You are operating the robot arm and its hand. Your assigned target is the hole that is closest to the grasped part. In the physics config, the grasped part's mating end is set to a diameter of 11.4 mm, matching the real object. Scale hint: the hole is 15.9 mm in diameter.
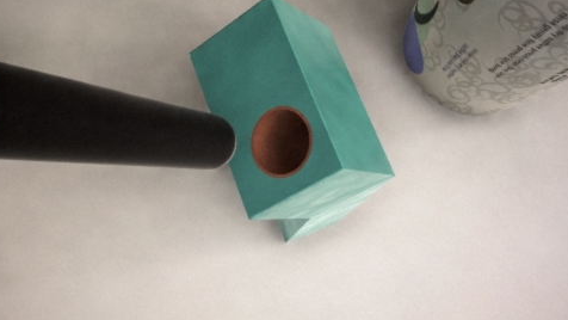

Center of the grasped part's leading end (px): (219, 143)
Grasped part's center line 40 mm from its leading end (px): (46, 118)
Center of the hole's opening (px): (280, 141)
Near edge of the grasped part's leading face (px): (239, 146)
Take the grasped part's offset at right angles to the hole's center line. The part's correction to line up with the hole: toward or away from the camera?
Away
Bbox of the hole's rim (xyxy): [253, 109, 309, 174]
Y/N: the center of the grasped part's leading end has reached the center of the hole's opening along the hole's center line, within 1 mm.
No
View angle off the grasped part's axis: 37°
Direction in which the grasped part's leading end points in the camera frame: [0.50, 0.07, 0.86]
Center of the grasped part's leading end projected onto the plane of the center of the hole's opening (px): (291, 154)
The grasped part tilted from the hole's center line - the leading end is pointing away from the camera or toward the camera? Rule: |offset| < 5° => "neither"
neither
